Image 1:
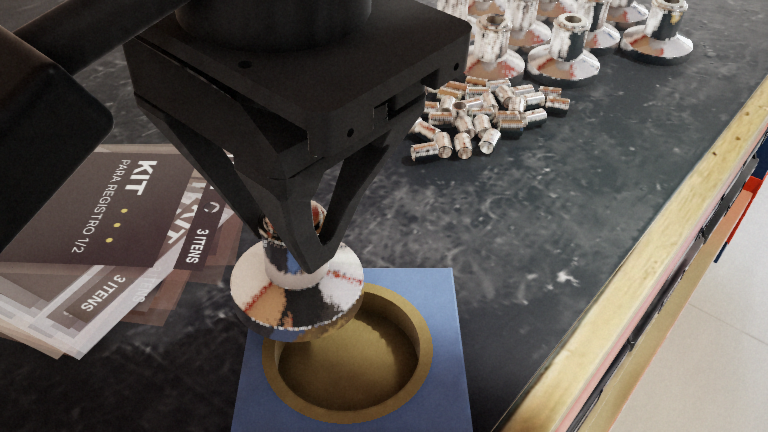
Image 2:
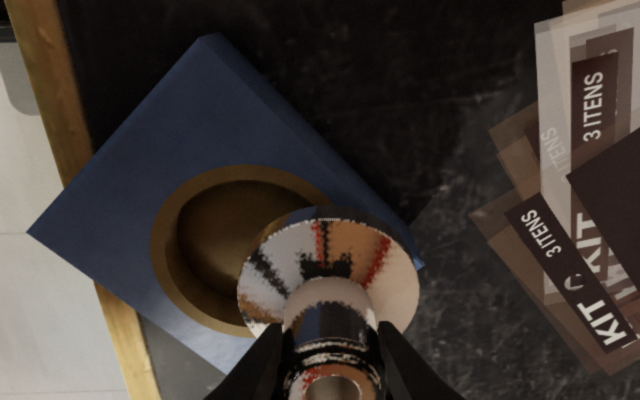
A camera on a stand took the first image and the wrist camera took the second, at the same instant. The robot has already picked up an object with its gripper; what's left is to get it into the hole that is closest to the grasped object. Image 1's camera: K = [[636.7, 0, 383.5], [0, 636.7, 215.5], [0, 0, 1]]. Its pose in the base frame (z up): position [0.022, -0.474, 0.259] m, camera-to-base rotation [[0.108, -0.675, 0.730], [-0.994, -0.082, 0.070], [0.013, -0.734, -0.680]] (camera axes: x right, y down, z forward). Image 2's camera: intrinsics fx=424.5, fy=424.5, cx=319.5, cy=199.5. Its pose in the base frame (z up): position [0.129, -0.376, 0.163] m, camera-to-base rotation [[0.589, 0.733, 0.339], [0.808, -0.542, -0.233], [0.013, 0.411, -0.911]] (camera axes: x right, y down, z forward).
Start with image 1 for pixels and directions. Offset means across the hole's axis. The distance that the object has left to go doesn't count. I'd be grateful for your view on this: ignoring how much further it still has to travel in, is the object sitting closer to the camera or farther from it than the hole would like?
farther
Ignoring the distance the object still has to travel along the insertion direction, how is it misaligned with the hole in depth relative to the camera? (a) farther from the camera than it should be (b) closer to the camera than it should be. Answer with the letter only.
a
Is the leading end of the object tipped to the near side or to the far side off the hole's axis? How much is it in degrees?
near side, 1°
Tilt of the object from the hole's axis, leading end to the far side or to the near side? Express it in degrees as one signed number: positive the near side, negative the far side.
1
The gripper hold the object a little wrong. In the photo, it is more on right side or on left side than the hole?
Left side
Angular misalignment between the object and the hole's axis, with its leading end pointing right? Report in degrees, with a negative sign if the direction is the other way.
-2
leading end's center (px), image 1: (298, 289)
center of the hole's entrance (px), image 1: (347, 345)
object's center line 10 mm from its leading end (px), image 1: (297, 273)
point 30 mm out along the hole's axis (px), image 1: (345, 300)
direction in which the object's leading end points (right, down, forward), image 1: [-0.04, 0.75, 0.66]
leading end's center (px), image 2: (327, 282)
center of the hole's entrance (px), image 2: (252, 259)
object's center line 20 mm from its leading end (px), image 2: (329, 326)
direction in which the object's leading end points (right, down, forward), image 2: [-0.01, -0.44, 0.90]
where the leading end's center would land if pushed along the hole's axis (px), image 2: (326, 254)
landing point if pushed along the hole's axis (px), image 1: (301, 315)
